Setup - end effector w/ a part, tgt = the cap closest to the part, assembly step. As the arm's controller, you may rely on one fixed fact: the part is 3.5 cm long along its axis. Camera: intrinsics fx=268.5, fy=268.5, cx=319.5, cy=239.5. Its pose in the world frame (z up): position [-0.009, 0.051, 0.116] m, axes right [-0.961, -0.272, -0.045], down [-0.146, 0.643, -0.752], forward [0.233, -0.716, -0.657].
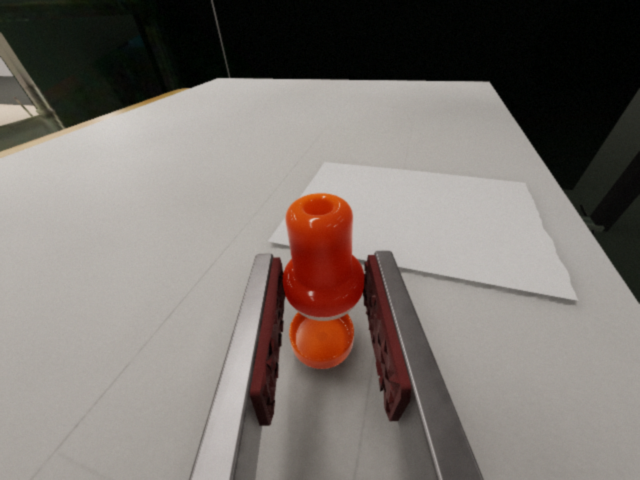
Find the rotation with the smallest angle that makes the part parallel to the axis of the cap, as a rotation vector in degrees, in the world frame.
[-2, -1, 0]
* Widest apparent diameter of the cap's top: 65 px
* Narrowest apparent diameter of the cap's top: 59 px
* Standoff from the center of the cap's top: 21.0 mm
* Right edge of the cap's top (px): (353,326)
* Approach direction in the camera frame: [0.05, 0.75, 0.66]

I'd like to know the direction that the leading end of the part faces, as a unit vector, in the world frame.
[-0.02, 0.03, -1.00]
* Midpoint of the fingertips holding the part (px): (324,273)
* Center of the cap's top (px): (321,328)
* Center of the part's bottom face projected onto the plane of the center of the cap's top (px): (326,328)
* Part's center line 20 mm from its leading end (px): (321,250)
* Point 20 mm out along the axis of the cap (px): (318,297)

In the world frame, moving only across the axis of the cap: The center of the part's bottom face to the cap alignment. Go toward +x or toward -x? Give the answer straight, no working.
+x
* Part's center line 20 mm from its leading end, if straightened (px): (322,252)
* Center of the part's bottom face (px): (324,294)

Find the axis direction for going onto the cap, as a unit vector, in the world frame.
[0.00, 0.00, -1.00]
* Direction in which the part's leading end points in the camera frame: [0.06, 0.77, 0.63]

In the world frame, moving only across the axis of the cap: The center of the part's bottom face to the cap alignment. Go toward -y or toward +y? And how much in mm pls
+y, 0.8 mm
